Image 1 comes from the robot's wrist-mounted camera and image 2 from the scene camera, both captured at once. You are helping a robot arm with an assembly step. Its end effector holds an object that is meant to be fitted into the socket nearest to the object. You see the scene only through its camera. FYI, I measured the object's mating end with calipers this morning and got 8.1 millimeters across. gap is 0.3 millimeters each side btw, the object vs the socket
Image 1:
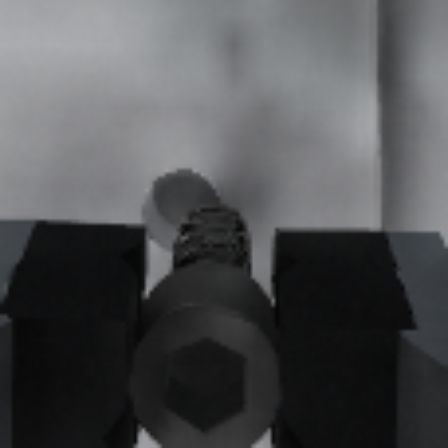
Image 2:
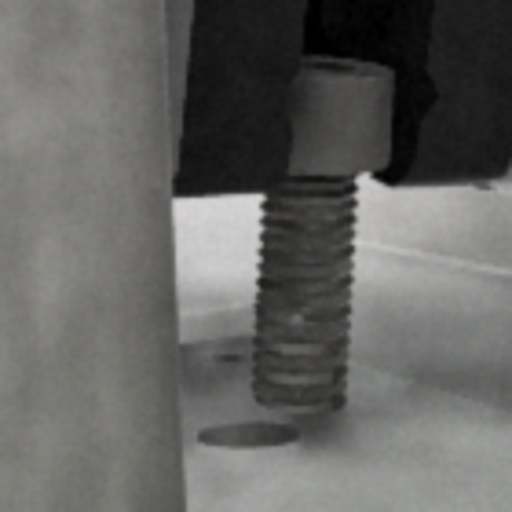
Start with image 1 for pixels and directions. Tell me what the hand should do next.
Tilt the object's tail end 2° left and 7° up in the image, pivoting on its leading end. Move the object 3.7 mm left and 2.1 mm up in the image. Then slide it straight in.
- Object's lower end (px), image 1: [212, 237]
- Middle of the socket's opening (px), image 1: [181, 210]
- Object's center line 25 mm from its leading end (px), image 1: [206, 361]
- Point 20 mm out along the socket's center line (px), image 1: [162, 266]
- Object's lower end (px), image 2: [298, 398]
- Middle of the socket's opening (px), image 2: [249, 433]
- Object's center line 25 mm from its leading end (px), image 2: [314, 105]
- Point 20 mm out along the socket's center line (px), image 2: [239, 199]
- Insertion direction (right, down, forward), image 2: [0.04, 1.00, 0.06]
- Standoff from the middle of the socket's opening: 2.9 mm
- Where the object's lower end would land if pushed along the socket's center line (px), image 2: [299, 432]
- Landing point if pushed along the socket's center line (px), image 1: [214, 230]
